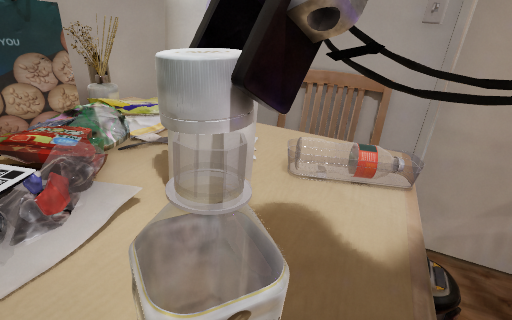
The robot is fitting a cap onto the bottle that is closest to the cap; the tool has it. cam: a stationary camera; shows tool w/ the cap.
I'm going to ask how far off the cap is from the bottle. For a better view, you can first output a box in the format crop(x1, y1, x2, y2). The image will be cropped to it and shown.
crop(120, 50, 270, 200)
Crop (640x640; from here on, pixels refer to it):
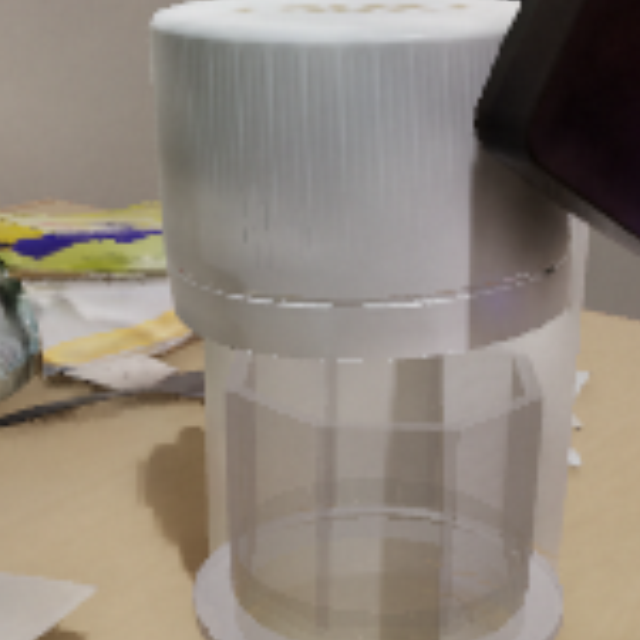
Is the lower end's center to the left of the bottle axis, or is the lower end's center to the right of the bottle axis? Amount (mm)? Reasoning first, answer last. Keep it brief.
Lower end at (376, 291), bottle at (387, 371)
Gap along the axis ≈ 6.4 mm
Pushed straight on, it lands at (374, 365)
Its miss has a component of 12.6 px to the left
Scale that way ≈ 12.22 px/mm
Offset = 12.6 / 12.22 = 1.0 mm
So: Left, 1.0 mm
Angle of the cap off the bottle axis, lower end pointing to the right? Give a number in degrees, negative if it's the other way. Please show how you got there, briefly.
Lower end at (376, 291)
20 mm back along its center line: (359, 32)
If it were straight, that would be at (382, 32)
The difference has a component of 23.3 px to the left
At about 13.61 px/mm, that's 23.3 / 13.61 = 1.7 mm
Its top leans asin(1.7 / 20) = 5° that way, so its lower end points to the right
So: +5
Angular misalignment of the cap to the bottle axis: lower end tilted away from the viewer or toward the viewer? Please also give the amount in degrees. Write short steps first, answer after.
If it were straight, the cap would be seen about 74° from end-on
It's seen about 72° from end-on
Its top leans 74 - 72 = 2° toward the viewer, so its lower end points away from the viewer
So: Away, 2 degrees
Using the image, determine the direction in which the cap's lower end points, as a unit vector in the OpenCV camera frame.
[-0.01, 0.90, 0.43]
